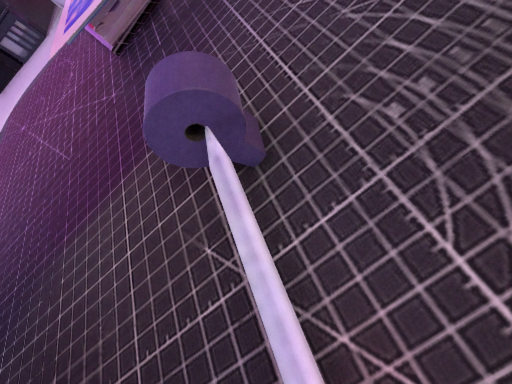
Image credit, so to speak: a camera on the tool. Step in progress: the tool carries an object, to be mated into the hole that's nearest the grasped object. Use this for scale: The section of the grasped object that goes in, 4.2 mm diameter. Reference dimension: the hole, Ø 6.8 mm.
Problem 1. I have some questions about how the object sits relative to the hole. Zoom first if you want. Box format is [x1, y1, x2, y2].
[140, 70, 250, 180]
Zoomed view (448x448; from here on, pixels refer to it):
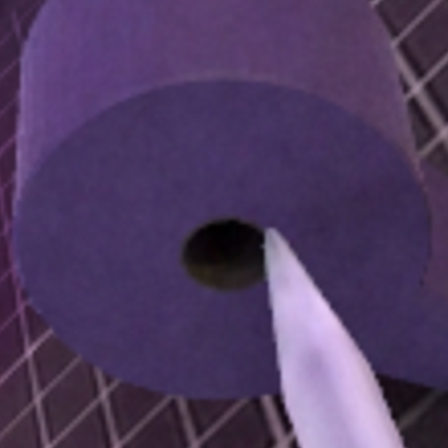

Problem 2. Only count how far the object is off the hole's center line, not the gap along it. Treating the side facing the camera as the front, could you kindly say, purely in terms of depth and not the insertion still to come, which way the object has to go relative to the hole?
Toward the back
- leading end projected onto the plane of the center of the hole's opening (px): (269, 225)

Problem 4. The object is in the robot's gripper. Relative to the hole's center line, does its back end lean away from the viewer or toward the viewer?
toward

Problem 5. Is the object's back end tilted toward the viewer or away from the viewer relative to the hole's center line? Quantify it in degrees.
4 degrees toward
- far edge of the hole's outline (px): (232, 289)

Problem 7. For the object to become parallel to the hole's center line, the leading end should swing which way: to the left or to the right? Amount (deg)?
8 degrees right

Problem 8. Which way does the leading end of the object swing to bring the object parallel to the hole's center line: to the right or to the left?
right

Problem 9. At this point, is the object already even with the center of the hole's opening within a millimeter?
yes
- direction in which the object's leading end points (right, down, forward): [-0.31, -0.68, 0.67]
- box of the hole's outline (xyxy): [184, 220, 272, 289]
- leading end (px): (269, 232)
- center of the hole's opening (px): (228, 255)
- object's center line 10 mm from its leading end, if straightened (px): (280, 321)
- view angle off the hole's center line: 40 degrees
